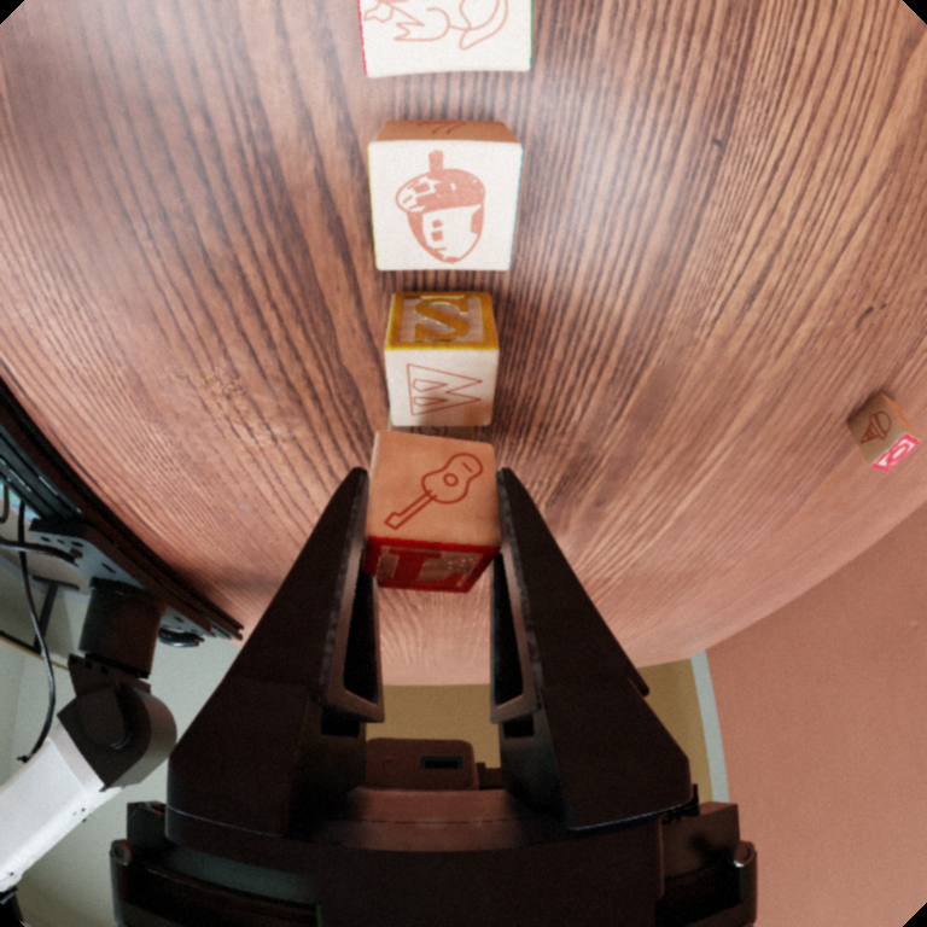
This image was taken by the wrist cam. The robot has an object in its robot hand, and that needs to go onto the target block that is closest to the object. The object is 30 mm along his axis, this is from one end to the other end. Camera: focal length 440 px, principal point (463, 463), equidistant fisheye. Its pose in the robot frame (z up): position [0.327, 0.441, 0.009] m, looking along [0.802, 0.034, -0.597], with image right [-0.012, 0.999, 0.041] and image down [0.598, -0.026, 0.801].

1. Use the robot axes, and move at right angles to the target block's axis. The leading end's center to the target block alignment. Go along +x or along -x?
-x

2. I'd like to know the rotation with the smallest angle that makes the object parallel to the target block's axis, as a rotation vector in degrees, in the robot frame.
[0, 0, 0]

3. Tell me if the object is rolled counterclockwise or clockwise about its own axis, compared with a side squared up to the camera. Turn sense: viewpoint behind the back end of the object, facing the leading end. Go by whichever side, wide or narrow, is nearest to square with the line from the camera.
Clockwise

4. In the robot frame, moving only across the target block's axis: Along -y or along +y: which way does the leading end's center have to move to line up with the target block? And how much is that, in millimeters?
+y, 4.9 mm

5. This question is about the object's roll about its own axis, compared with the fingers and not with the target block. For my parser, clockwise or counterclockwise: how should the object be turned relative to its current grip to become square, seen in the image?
counterclockwise

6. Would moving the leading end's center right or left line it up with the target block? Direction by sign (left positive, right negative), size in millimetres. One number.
-4.4

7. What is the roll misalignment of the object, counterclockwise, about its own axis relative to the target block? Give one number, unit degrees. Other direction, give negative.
-12

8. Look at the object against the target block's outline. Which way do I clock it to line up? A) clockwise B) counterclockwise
B

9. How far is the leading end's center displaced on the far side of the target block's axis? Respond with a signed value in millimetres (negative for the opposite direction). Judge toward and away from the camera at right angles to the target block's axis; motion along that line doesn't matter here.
12.8

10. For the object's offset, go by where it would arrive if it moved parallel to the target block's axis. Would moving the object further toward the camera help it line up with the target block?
Yes
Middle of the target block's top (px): (441, 392)
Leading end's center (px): (425, 469)
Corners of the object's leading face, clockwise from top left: (376, 426), (494, 442), (464, 503), (367, 492)
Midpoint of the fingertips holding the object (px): (429, 489)
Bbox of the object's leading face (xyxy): [367, 426, 494, 503]
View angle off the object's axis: 54°
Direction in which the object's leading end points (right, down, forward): [-0.04, -0.80, 0.60]

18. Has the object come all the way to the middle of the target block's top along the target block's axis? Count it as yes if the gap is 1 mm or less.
No
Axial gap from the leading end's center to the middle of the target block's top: 17.0 mm
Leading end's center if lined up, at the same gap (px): (442, 439)
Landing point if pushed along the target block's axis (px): (426, 423)
